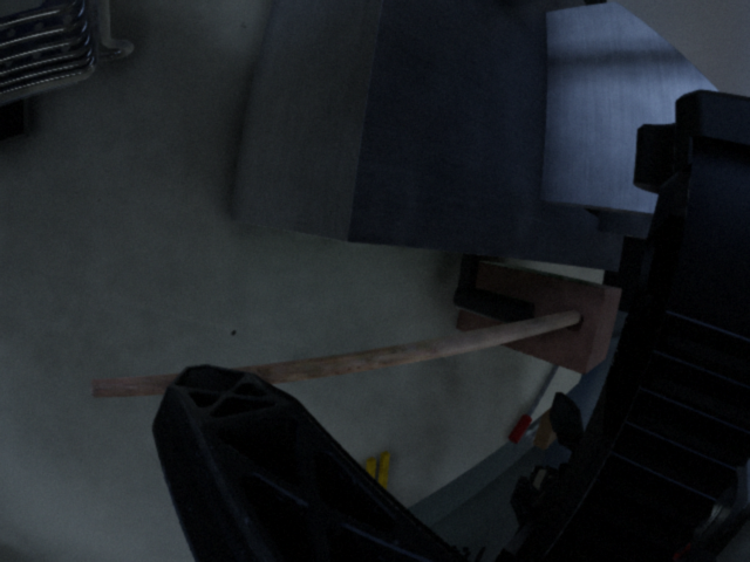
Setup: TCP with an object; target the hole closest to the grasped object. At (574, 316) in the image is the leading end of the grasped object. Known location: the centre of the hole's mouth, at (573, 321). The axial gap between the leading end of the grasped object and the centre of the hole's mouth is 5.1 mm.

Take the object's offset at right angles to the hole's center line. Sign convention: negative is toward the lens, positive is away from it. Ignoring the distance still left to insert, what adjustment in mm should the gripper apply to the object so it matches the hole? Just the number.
2.9
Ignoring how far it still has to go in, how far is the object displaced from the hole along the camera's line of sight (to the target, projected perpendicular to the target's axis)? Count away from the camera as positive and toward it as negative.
-2.9 mm
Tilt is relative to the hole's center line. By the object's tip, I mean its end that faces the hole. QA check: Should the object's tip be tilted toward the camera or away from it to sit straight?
The tip should be tilted 5° away from the camera.
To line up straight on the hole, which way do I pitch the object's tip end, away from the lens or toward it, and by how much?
Away from the lens, 5°
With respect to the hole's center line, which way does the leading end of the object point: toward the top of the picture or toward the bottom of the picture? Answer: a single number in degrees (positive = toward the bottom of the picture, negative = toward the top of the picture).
0
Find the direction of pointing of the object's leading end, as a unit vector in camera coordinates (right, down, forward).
[0.82, -0.01, 0.57]
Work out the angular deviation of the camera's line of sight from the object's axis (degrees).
24°
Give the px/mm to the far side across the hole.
1.4
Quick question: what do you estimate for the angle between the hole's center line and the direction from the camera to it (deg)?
18°
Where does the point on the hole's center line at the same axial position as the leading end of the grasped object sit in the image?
(571, 322)
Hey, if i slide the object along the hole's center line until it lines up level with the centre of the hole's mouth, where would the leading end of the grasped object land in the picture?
(576, 316)
